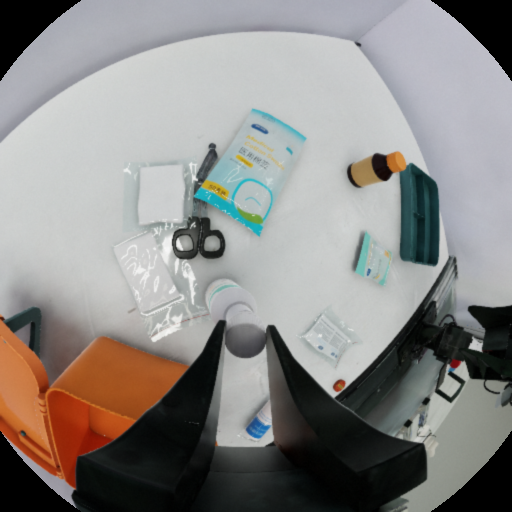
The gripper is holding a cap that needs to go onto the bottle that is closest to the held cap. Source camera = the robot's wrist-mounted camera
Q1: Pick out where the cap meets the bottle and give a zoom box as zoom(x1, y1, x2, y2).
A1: zoom(180, 270, 280, 370)
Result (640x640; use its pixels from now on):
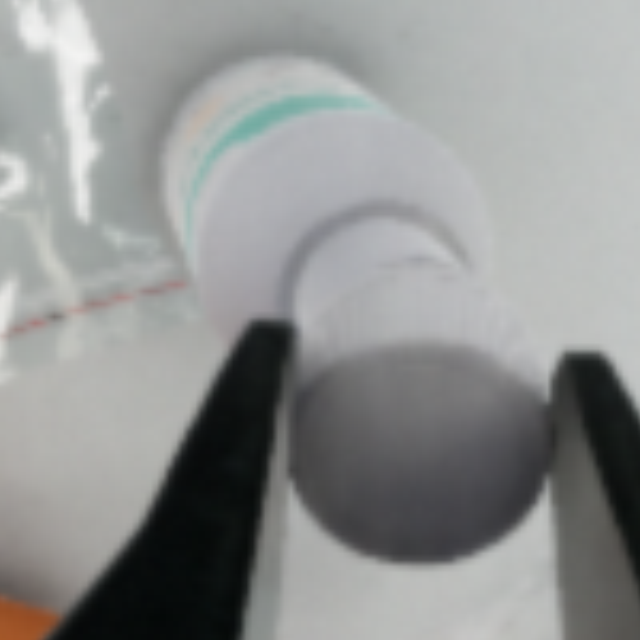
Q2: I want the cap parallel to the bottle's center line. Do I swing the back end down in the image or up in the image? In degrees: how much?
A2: 1 deg up
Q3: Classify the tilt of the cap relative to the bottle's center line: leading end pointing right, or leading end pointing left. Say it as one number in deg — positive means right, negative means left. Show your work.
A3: Leading end at (416,378)
20 mm back along its center line: (420,457)
If it were straight, that would be at (470,449)
The difference has a component of 48.8 px left
At about 9.62 px/mm, that's 48.8 / 9.62 = 5.1 mm
Its back end leans asin(5.1 / 20) = 15° that way, so its leading end points right
Answer: 15
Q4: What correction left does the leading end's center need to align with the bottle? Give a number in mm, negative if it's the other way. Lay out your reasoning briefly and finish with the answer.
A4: Leading end at (416,378), bottle at (413,344)
Gap along the axis ≈ 14.9 mm
Pushed straight on, it lands at (383,335)
Its miss has a component of 30.1 px left
Scale that way ≈ 7.81 px/mm
Offset = 30.1 / 7.81 = 3.9 mm
Answer: -3.9
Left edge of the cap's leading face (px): (292,378)
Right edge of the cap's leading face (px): (539,376)
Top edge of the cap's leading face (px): (414,264)
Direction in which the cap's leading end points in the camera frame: [-0.07, -0.07, 1.00]
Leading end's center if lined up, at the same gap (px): (448,387)
